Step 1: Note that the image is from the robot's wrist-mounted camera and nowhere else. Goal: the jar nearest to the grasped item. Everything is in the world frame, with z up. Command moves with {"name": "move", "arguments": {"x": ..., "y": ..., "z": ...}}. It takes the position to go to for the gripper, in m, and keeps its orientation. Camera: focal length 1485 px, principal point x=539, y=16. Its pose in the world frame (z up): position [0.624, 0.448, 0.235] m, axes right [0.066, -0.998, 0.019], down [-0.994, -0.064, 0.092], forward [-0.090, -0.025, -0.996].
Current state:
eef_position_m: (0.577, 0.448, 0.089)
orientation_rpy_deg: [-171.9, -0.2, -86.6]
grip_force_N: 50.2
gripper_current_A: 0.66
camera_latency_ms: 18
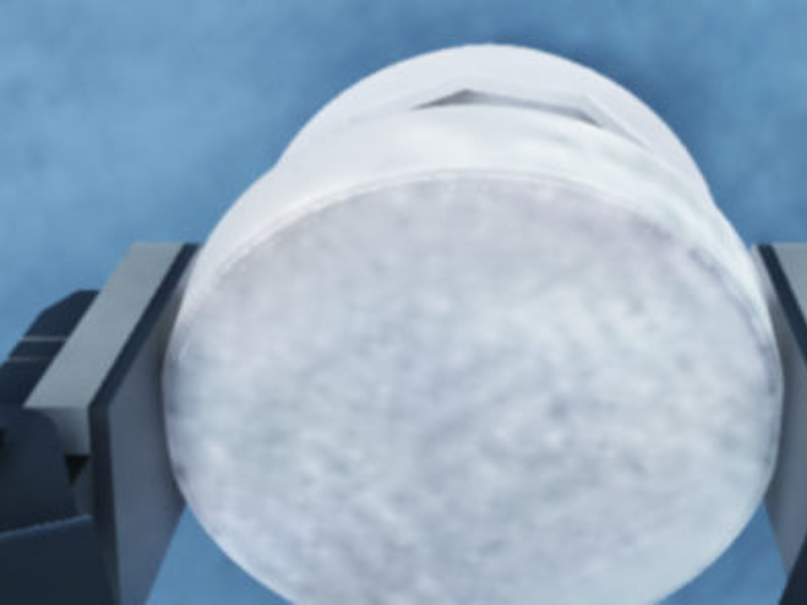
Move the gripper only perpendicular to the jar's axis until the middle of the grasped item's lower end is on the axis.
{"name": "move", "arguments": {"x": 0.577, "y": 0.447, "z": 0.089}}
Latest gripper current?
0.66 A
